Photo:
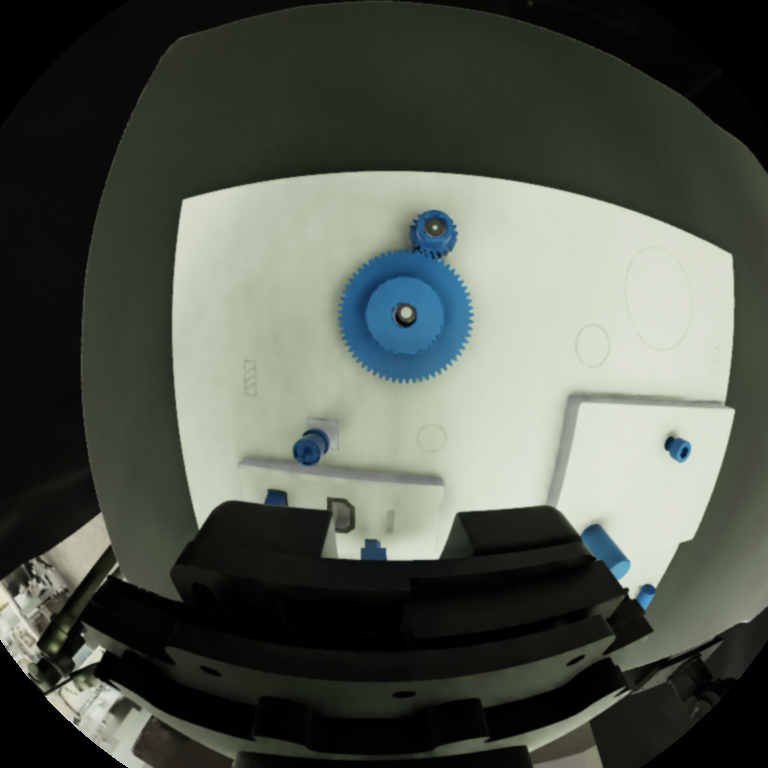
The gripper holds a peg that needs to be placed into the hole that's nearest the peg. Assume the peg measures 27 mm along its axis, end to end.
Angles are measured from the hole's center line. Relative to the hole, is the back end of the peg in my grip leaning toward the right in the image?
Yes

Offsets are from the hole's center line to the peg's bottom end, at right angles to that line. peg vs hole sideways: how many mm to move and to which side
22 mm, left

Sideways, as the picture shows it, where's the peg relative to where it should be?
Too far right

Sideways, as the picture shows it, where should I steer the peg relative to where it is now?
Further left

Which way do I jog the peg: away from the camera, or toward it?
toward

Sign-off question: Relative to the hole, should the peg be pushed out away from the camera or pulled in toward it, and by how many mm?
In toward the camera, 7 mm

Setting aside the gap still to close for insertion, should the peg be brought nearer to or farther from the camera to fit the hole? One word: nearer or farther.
nearer
